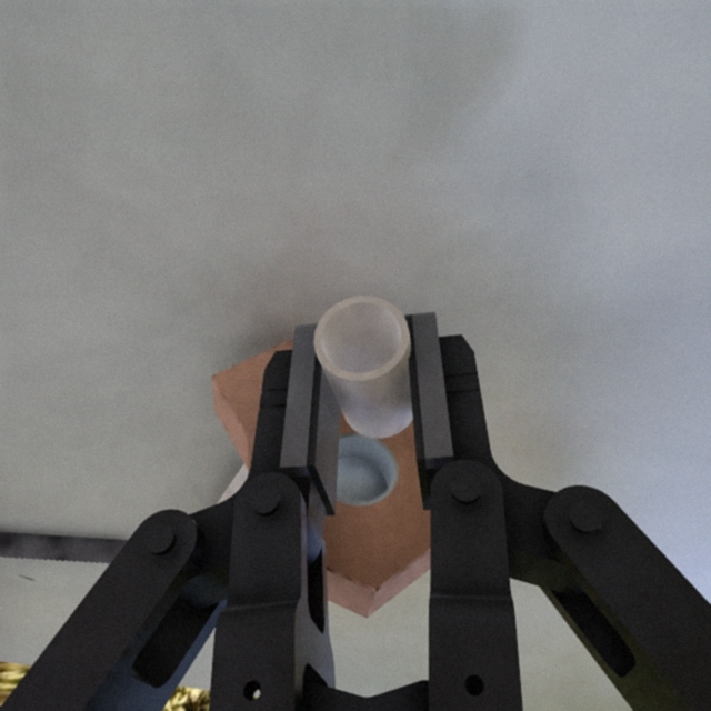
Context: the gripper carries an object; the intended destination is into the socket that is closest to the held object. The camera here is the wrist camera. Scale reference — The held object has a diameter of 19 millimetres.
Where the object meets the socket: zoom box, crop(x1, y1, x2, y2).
crop(220, 210, 540, 530)
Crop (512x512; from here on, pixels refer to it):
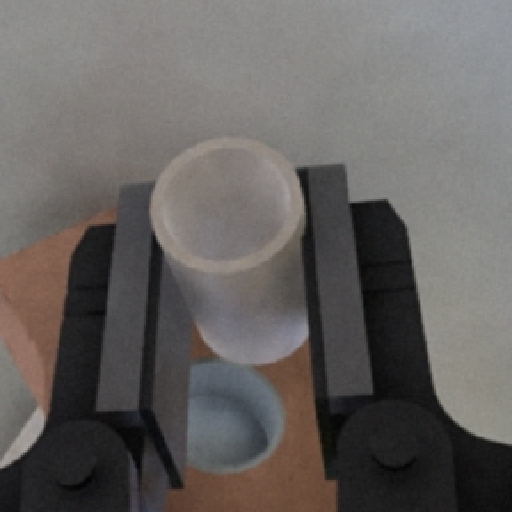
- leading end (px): (255, 306)
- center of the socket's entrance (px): (219, 412)
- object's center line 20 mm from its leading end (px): (239, 251)
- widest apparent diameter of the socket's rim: 120 px
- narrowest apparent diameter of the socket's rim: 103 px
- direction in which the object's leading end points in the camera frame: [0.14, 0.45, 0.88]
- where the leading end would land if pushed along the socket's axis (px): (234, 396)
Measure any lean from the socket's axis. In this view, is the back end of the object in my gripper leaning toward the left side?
Yes
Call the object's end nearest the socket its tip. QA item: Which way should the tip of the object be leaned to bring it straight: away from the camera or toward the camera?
The tip should be leaned 18.0° toward the camera.
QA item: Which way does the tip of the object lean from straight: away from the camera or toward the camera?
The tip leans 18.0° away from the camera.
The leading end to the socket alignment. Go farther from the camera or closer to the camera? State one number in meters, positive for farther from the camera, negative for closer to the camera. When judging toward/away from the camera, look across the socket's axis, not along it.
-0.0040
